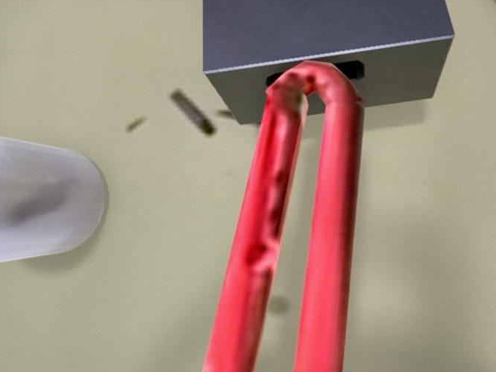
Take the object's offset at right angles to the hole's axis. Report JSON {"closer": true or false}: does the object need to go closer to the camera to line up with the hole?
{"closer": false}
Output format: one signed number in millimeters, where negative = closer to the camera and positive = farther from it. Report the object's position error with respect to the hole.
-8.9
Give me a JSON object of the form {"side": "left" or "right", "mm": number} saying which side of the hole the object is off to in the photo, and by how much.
{"side": "right", "mm": 1.5}
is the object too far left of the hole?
no
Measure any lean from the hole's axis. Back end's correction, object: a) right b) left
a
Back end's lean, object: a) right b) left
b
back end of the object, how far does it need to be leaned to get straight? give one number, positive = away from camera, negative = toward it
-2°
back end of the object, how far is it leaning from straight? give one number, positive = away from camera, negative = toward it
+2°
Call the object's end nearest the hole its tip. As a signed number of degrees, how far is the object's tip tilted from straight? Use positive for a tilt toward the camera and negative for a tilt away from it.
+2°
